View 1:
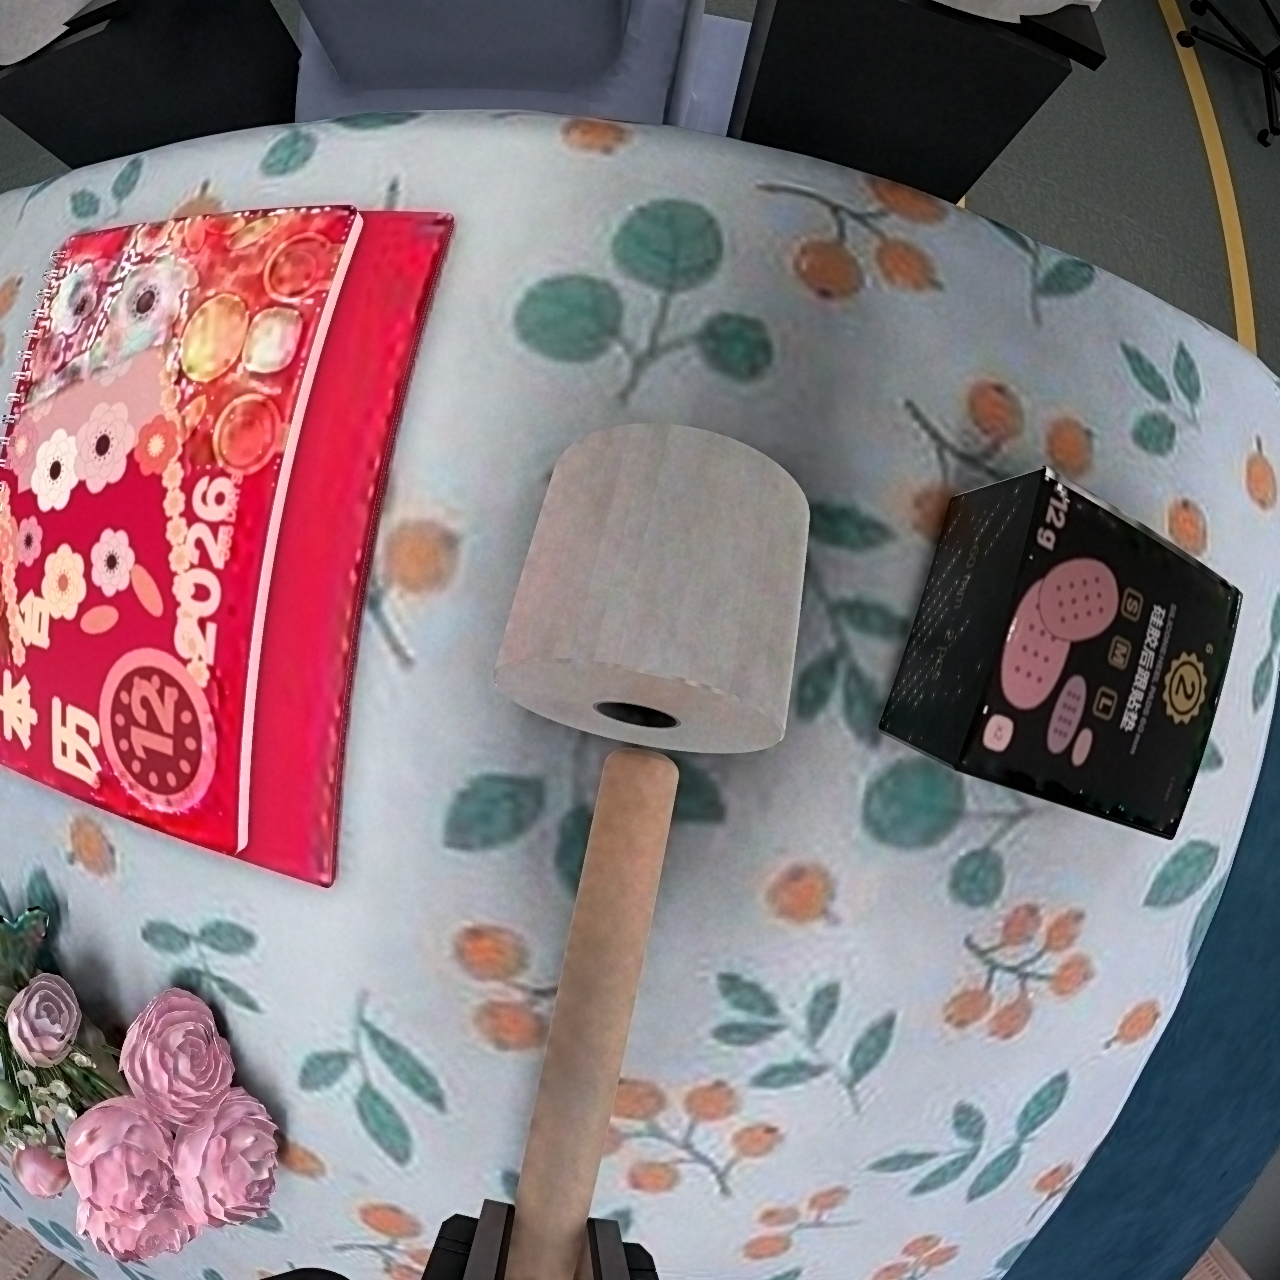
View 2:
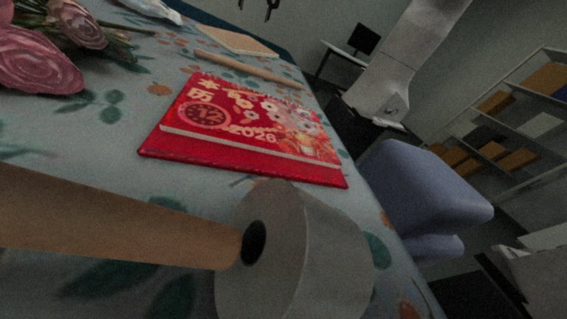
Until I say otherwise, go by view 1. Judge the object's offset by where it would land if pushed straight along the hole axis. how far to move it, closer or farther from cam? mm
closer, 2.6 mm

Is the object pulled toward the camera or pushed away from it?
pushed

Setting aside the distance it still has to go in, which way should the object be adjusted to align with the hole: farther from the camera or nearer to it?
Nearer

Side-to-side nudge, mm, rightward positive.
-3.2 mm

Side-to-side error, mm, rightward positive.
3.2 mm

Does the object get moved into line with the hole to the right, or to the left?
left
